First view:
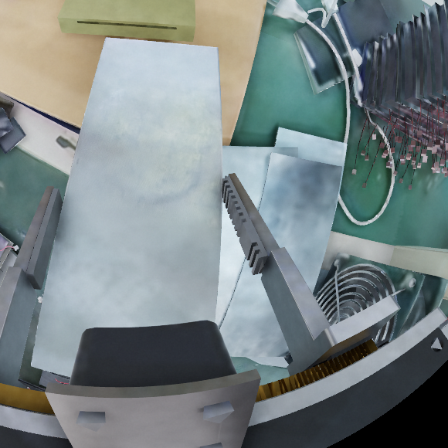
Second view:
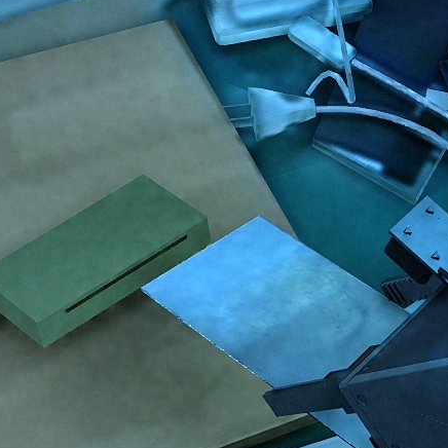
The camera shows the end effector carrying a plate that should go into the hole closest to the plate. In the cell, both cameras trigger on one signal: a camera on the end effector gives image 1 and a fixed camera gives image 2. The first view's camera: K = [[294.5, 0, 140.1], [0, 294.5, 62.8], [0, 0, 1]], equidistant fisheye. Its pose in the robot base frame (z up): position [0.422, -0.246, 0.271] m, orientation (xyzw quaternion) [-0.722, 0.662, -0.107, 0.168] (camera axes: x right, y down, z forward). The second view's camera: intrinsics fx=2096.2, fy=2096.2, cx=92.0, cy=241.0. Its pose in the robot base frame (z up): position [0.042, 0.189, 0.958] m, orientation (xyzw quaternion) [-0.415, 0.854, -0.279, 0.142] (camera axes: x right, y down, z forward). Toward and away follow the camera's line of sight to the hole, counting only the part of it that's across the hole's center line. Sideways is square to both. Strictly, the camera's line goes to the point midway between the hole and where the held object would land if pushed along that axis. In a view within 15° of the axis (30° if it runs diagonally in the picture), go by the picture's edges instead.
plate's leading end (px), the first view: (161, 42)
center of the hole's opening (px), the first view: (125, 24)
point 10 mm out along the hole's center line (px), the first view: (123, 33)
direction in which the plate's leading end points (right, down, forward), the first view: [0.12, -0.76, 0.64]
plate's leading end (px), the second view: (200, 251)
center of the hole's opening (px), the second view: (127, 273)
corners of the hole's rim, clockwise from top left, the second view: (64, 310), (186, 234), (187, 238), (65, 313)
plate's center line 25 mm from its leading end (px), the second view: (231, 272)
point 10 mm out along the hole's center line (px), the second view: (138, 282)
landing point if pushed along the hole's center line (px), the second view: (168, 229)
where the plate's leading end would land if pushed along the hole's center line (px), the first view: (164, 16)
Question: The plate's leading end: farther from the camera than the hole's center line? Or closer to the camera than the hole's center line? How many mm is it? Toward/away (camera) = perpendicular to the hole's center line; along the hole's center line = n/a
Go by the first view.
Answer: 14.7 mm closer
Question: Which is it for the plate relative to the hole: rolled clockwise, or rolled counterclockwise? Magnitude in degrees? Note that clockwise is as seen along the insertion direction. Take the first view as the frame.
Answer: 0.6° clockwise
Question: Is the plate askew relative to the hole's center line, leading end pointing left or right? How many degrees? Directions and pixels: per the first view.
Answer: 0.4° right
